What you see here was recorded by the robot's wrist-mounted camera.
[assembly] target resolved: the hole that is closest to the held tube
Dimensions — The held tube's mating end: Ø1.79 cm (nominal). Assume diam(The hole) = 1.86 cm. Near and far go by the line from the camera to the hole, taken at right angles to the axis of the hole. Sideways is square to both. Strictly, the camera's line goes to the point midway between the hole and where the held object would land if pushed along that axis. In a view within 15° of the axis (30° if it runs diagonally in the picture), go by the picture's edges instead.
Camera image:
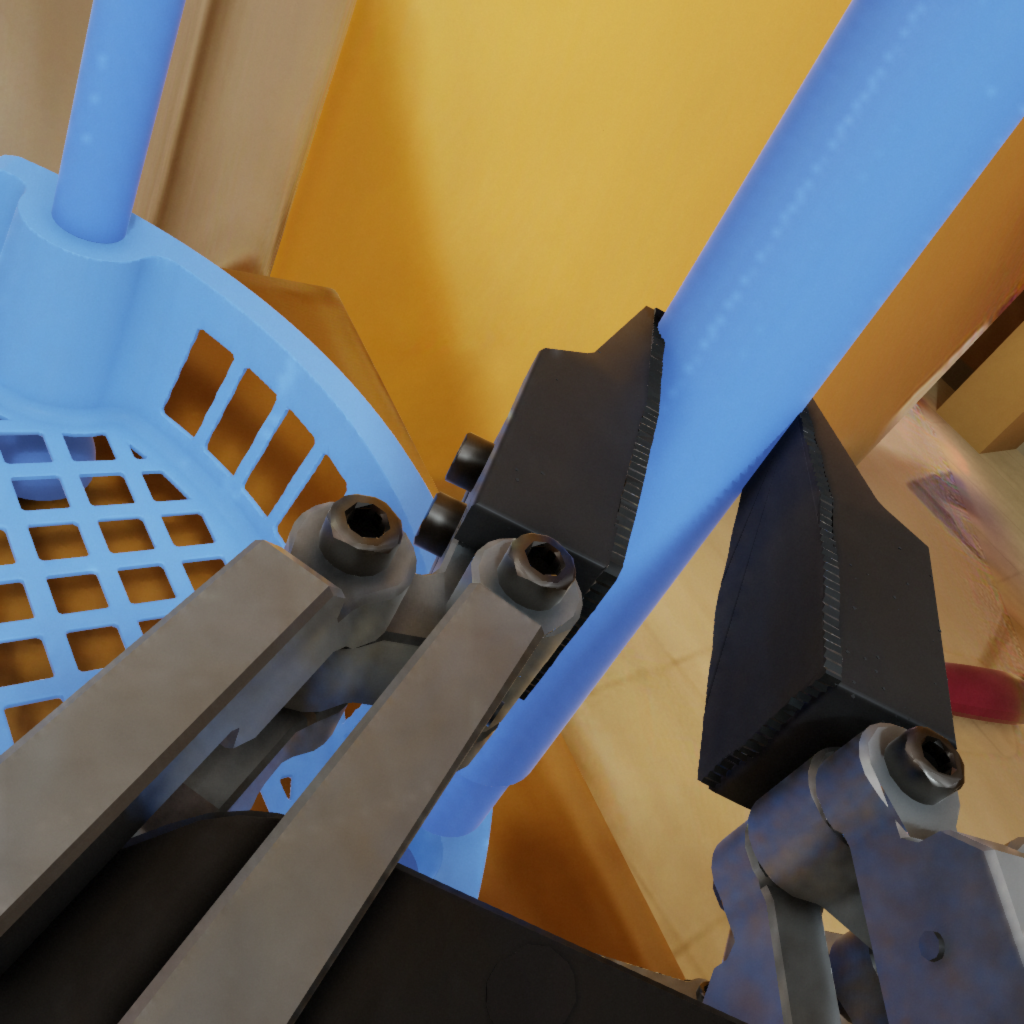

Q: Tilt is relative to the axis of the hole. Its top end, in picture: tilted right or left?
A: left
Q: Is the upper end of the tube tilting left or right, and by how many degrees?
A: Left, 4 degrees
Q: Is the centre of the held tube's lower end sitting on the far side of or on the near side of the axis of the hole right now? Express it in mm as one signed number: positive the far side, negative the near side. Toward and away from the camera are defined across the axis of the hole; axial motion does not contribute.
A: 0.5
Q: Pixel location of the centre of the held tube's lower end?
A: (440, 796)
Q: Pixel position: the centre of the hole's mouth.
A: (399, 843)
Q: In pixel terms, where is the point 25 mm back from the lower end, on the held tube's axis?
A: (493, 717)
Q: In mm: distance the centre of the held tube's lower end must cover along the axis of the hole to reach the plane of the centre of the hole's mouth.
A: 18.5 mm
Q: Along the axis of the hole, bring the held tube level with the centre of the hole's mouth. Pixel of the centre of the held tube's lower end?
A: (402, 843)
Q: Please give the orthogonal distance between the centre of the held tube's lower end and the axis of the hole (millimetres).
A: 0.6
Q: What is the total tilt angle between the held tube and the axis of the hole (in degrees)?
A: 4
